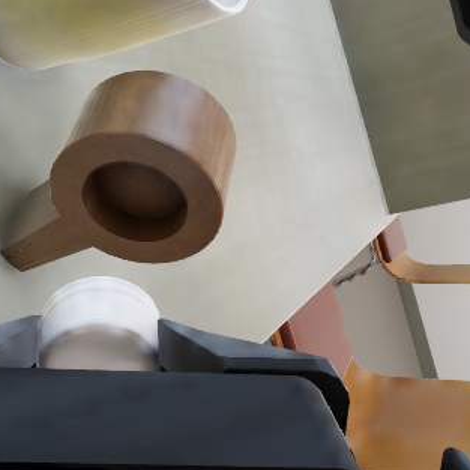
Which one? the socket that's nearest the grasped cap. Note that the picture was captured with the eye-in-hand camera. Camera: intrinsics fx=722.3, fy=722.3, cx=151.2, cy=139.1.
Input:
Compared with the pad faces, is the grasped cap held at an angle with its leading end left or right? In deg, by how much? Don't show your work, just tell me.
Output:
0°
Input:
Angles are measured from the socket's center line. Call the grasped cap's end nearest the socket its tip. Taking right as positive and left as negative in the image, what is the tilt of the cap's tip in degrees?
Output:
-11°
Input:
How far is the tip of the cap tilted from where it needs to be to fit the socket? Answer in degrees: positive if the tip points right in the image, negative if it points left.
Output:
-11°
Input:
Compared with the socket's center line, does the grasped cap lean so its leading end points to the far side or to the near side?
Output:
far side
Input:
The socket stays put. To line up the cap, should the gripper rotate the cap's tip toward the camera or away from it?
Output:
Rotate the tip 17° toward the camera.
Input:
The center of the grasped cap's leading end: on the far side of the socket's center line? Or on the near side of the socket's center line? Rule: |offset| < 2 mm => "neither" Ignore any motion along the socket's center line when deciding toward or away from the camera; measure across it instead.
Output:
far side
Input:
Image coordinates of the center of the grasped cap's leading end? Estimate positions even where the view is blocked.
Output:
[100, 324]
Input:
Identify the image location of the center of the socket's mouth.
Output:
[134, 203]
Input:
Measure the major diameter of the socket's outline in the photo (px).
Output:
109 px
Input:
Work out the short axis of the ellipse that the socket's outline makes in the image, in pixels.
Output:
76 px
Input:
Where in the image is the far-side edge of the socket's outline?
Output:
[122, 238]
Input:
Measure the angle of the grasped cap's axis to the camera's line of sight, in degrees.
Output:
40°
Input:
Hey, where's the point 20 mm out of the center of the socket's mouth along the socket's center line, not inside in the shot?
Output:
[117, 253]
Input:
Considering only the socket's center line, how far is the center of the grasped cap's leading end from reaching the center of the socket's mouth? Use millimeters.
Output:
36.9 mm
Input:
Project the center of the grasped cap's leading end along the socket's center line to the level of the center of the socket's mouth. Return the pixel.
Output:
[133, 225]
